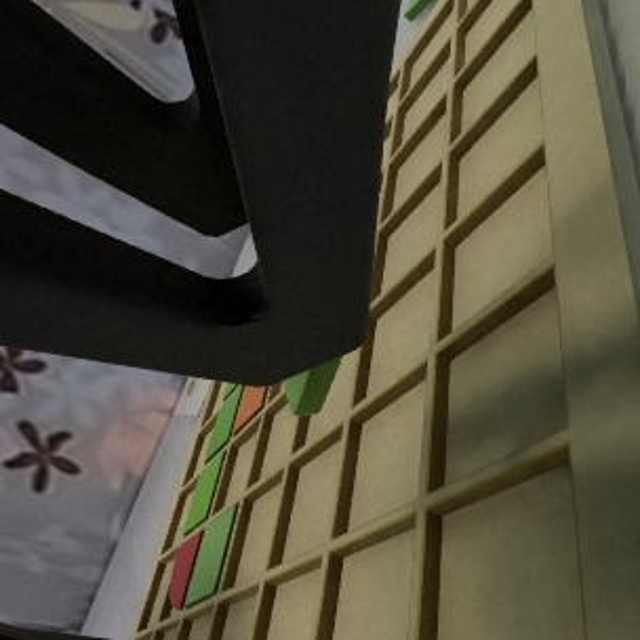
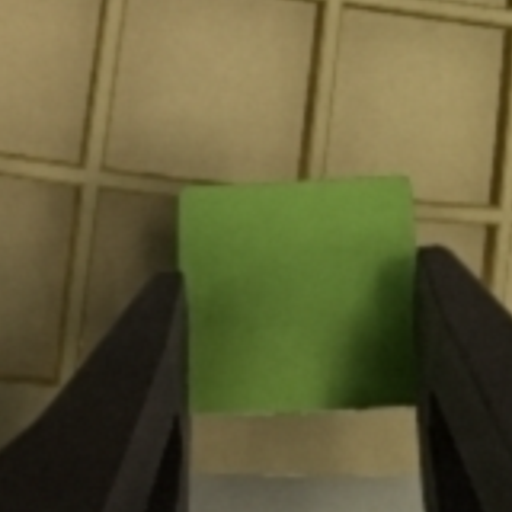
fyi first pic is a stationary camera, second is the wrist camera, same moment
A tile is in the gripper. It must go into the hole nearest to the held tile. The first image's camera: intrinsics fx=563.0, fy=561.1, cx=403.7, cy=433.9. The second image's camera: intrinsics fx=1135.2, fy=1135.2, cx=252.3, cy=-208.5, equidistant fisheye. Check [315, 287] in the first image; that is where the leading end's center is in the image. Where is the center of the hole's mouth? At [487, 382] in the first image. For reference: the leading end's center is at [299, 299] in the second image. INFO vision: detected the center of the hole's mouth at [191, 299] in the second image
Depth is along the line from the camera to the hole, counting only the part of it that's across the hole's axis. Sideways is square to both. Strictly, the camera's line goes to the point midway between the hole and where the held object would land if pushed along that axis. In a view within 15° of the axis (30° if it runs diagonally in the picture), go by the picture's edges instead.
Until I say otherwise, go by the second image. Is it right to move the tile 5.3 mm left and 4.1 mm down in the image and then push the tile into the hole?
Not yet. Tilt the tile's tail end 22° right and 17° down in the image, pivoting on its leading end. Turn it 7° clockwise, as seen from its tail end. Then make that move, and slide it straight in.
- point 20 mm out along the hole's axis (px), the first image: [373, 319]
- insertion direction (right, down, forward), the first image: [0.80, 0.36, 0.48]
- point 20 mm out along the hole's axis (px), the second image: [234, 327]
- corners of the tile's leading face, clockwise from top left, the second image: [183, 192], [410, 181], [424, 406], [183, 415]
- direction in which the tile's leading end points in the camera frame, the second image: [0.10, 0.54, 0.83]
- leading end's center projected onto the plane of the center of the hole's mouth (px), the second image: [231, 267]
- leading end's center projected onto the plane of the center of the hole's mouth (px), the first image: [466, 371]
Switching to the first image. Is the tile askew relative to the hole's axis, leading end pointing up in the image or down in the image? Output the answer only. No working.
up
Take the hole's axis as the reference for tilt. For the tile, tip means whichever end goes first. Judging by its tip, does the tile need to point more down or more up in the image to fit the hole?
down
